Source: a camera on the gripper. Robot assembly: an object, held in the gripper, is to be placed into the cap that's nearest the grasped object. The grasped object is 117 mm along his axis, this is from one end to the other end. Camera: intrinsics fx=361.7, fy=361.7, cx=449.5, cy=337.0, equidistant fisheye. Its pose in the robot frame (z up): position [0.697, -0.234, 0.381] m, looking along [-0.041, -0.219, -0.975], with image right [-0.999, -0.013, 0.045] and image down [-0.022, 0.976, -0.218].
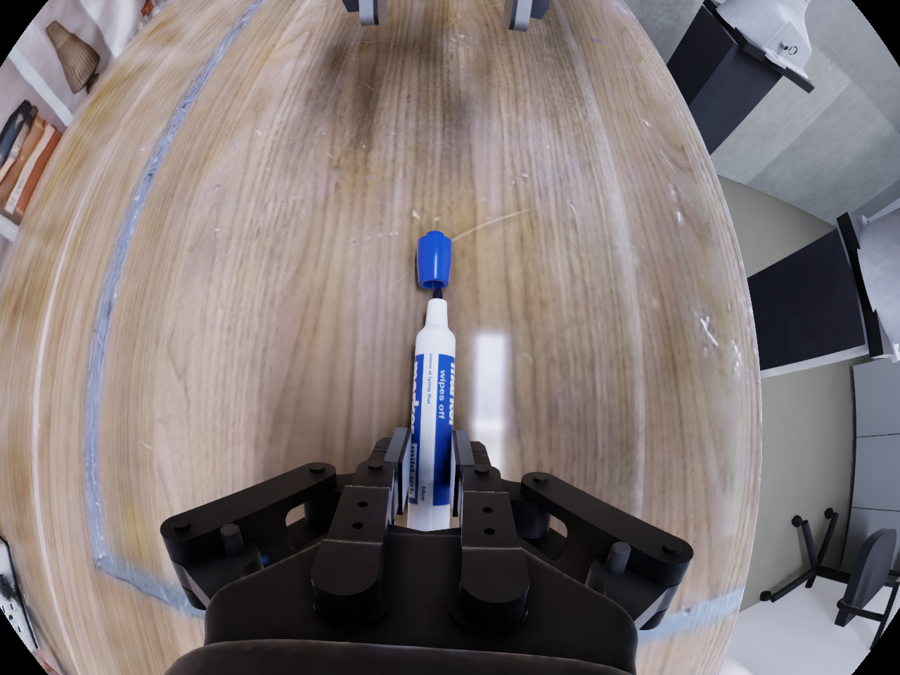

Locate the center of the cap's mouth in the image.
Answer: [433, 284]
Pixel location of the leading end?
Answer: [437, 285]
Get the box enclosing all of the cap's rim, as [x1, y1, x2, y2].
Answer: [423, 280, 444, 288]
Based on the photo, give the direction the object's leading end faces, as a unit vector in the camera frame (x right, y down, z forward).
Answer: [0.03, -0.96, 0.29]
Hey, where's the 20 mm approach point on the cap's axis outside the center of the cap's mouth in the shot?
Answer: [432, 323]
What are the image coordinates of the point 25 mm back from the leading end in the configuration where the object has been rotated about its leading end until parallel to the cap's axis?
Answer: [436, 336]
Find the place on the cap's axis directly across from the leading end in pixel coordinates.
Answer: [433, 288]
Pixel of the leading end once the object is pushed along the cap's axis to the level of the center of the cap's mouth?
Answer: [437, 282]
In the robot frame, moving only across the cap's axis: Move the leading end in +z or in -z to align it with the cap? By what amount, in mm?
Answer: -z, 3.5 mm
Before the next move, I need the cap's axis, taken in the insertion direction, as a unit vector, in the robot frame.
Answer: [0.00, -1.00, 0.00]
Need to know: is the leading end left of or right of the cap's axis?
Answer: Right
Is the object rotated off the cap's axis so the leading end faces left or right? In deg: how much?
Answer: Right, 1.4°
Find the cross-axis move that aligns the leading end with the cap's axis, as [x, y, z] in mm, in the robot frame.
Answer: [1.8, 0.0, -3.5]
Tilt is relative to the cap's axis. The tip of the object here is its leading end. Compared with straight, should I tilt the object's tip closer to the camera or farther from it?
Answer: Closer to the camera.
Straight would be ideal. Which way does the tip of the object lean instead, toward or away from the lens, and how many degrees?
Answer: Away from the lens, 4.3°
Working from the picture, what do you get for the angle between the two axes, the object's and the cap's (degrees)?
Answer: 4.5°
